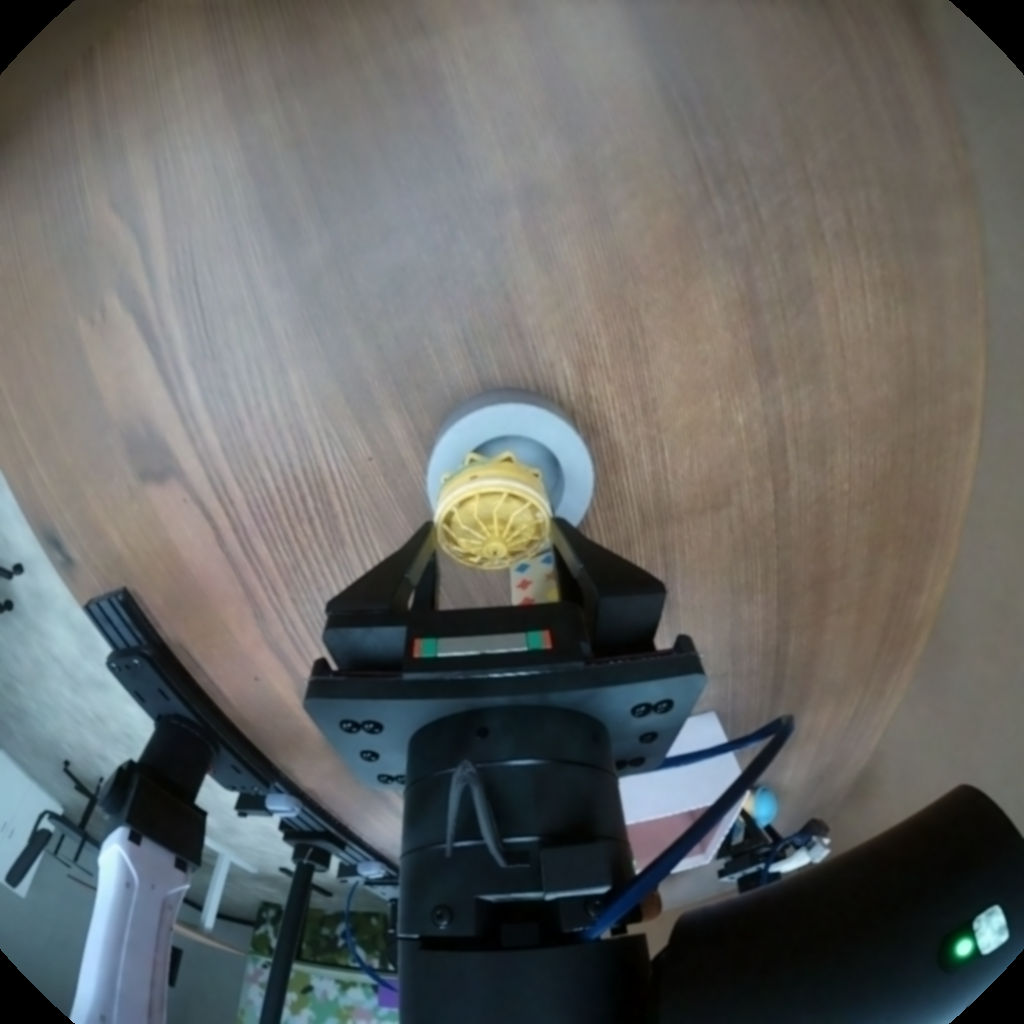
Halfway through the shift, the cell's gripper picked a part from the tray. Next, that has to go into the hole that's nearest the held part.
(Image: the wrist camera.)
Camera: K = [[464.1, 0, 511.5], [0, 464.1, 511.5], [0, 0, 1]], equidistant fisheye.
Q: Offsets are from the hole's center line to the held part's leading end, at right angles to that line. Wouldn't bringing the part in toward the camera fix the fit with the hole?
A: No

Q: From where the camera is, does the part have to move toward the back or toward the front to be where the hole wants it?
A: back

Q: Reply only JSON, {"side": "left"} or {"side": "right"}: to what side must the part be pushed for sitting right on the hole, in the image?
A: {"side": "right"}

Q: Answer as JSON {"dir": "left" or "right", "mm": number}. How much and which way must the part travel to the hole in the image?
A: {"dir": "right", "mm": 9.2}

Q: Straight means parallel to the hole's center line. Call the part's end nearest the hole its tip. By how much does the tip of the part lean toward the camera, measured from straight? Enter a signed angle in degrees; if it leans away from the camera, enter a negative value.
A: 15°

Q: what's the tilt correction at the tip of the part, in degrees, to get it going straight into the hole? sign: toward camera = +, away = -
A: -15°

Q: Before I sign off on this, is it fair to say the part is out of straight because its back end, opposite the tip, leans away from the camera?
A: Yes
